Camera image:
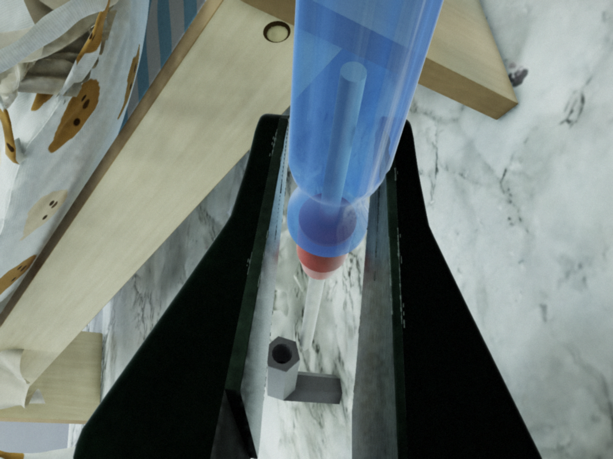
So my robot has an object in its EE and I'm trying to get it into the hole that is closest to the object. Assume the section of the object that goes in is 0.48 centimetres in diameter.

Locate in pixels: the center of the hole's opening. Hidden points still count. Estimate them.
[282, 353]

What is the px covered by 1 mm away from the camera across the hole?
2.4

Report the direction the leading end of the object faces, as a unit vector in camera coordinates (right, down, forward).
[-0.05, 0.46, 0.89]

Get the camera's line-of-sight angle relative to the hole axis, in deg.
17 deg

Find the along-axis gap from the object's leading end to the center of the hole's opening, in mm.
2.2 mm

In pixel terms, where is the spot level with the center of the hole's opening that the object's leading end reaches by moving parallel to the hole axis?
[304, 350]

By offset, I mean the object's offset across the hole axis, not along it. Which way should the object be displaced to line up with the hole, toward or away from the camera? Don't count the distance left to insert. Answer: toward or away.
toward

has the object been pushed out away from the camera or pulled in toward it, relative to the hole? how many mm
pushed out away from the camera, 2.4 mm

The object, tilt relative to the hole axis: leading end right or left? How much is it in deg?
0 deg
